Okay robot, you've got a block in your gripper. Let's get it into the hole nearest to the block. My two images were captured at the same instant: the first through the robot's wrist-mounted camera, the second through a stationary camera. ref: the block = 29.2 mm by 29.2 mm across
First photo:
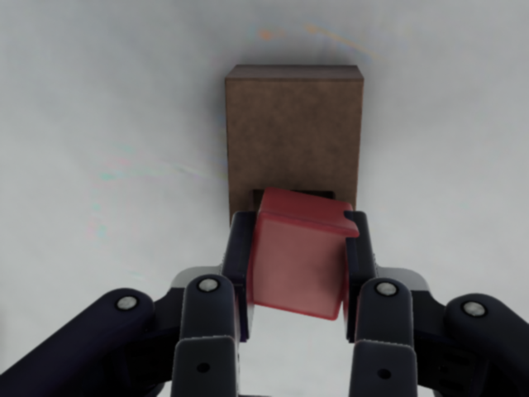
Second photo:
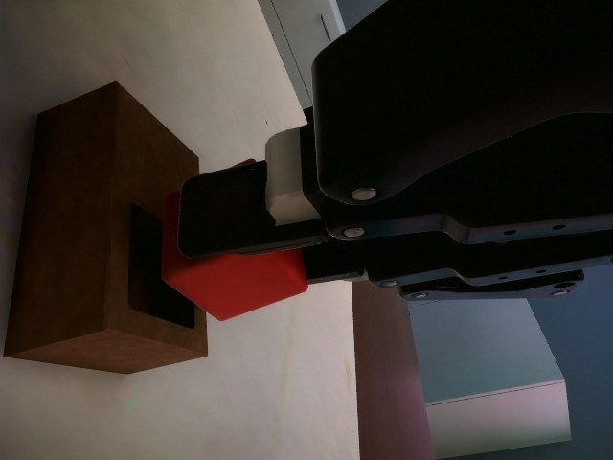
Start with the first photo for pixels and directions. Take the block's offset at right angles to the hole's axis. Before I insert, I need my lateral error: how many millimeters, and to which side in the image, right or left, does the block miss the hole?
3.1 mm, right

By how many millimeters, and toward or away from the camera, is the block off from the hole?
1.9 mm toward the camera.

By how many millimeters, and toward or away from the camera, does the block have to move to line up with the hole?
1.9 mm away from the camera.

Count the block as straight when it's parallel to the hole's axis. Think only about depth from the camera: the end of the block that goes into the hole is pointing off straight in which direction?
Away from the camera

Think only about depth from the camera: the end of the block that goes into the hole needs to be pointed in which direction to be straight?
Toward the camera

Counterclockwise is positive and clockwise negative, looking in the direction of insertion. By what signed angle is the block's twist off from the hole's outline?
-10.9°

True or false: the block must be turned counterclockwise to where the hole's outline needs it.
True
